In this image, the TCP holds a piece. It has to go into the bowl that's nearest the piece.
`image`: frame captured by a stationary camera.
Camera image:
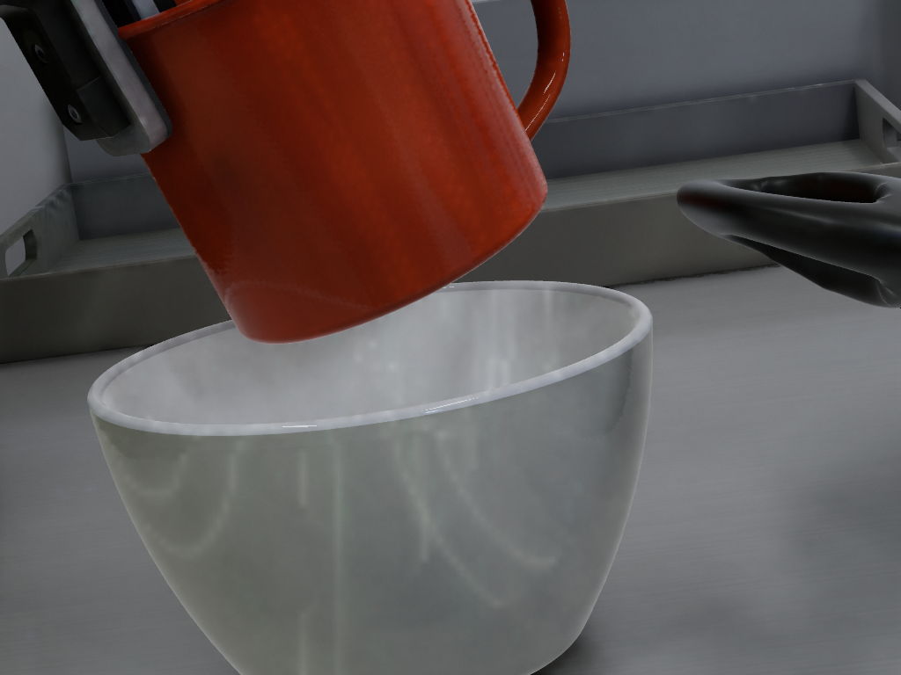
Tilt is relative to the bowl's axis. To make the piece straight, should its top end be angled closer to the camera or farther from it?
It should be angled farther from the camera.

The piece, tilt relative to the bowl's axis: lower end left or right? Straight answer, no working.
Right

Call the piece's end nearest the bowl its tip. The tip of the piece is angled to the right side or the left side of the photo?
It is angled to the right side.
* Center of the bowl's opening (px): (369, 346)
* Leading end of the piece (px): (396, 262)
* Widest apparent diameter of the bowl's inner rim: 541 px
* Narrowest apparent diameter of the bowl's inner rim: 118 px
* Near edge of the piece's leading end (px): (409, 308)
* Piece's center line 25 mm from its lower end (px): (349, 167)
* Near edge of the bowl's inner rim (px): (376, 411)
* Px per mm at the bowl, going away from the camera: 0.9
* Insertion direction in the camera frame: [0.14, 0.97, 0.22]
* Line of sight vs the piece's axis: 75 degrees
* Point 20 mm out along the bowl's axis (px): (356, 262)
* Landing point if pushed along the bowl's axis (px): (407, 340)
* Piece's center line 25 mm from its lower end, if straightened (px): (381, 156)
